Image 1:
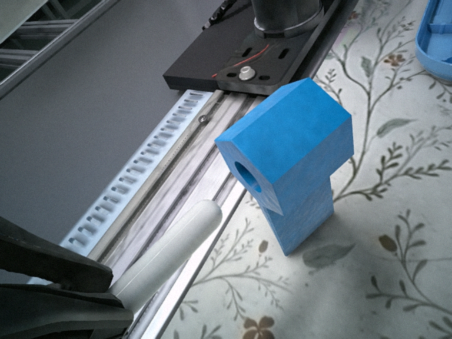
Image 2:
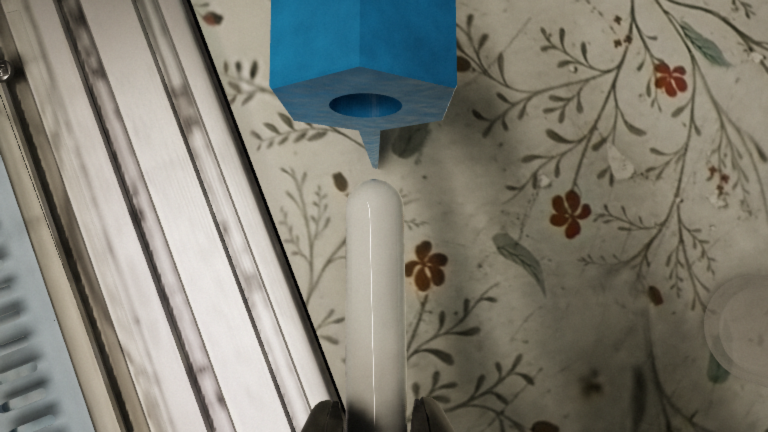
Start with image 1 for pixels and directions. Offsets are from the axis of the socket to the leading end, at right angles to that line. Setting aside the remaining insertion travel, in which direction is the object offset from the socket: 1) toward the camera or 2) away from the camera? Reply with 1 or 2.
1

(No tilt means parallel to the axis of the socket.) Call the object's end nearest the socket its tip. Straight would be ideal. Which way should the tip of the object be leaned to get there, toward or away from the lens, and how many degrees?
Away from the lens, 5.7°

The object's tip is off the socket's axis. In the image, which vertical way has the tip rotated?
Up

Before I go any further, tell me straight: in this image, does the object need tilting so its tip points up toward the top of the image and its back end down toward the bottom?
No

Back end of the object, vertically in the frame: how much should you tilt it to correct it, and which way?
5.1°, up
